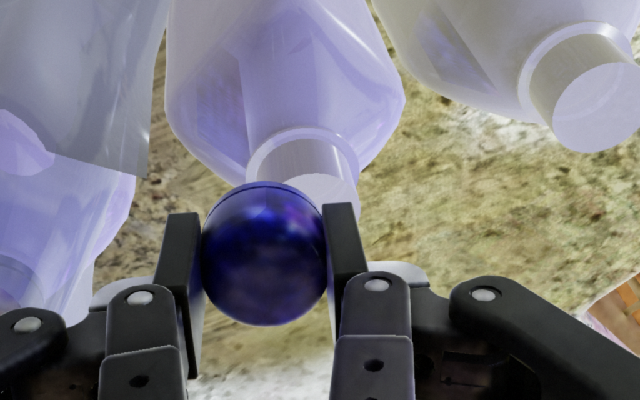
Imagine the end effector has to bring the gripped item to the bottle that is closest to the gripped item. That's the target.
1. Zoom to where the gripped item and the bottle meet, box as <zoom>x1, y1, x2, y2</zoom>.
<zoom>110, 10, 470, 370</zoom>
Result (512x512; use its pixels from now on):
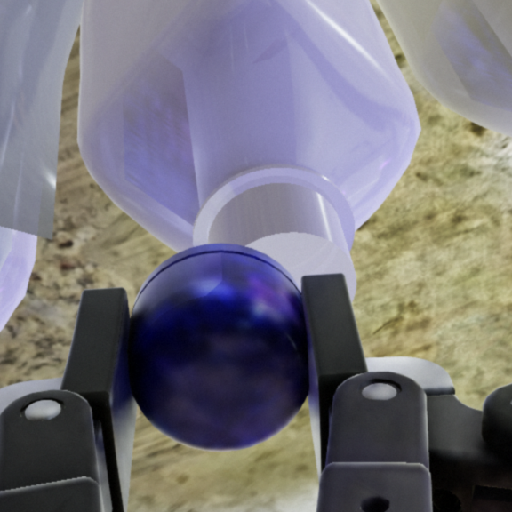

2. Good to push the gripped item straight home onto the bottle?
No. Swing the gripped item's tail end 2° to the right and 14° further from the camera, pivoting on its leading end. Move the gripped item 12.5 mm to the right and 2.3 mm further from the camera. Then push it straight on.
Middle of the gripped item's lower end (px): (220, 324)
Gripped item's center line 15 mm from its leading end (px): (221, 366)
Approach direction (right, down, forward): [-0.14, -0.60, 0.79]

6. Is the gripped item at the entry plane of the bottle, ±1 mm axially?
No
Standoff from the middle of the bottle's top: 9.0 mm
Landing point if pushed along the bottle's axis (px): (216, 292)
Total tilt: 14°
